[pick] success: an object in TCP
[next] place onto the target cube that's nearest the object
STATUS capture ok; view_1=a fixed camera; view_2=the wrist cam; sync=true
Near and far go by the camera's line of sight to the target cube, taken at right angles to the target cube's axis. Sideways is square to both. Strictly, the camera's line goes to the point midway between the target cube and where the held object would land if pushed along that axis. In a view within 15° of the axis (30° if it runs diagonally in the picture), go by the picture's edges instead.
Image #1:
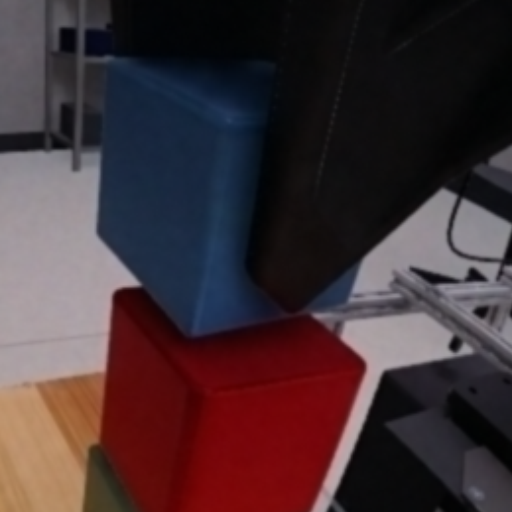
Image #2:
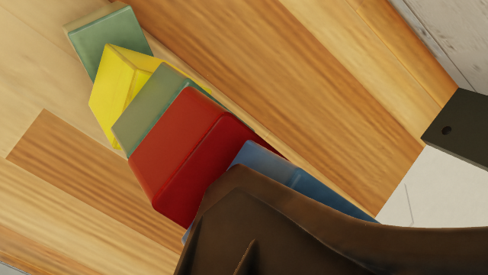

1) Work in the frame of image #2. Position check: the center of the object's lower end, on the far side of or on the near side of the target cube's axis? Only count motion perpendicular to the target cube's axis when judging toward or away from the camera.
far side
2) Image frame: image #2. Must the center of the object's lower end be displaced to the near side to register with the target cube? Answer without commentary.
yes
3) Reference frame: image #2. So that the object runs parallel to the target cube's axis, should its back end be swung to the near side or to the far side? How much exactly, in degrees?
8 degrees to the far side
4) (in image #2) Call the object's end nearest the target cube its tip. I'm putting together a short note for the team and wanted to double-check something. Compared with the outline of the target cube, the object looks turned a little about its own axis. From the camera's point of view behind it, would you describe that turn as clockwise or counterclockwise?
Counterclockwise
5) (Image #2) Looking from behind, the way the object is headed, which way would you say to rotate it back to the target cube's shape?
Clockwise.
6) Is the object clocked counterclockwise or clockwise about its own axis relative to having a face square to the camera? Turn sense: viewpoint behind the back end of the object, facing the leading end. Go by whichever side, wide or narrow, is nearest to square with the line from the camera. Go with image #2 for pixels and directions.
counterclockwise
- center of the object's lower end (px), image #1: (220, 269)
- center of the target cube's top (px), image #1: (238, 322)
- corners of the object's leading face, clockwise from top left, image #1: (93, 236), (241, 217), (349, 309), (187, 343)
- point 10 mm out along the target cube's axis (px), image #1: (251, 258)
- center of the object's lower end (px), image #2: (258, 216)
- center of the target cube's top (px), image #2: (230, 188)
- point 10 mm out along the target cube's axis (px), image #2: (246, 205)
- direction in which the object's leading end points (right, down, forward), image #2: [-0.33, -0.19, 0.92]
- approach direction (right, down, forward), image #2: [-0.40, -0.30, 0.87]
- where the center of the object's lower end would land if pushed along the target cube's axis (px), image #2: (250, 208)
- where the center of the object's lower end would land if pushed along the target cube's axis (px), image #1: (215, 295)
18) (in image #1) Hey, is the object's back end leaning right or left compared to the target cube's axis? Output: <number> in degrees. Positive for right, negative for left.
2
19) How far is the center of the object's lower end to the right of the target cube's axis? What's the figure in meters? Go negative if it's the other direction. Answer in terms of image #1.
-0.0042
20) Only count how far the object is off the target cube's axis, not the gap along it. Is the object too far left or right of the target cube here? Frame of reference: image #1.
left
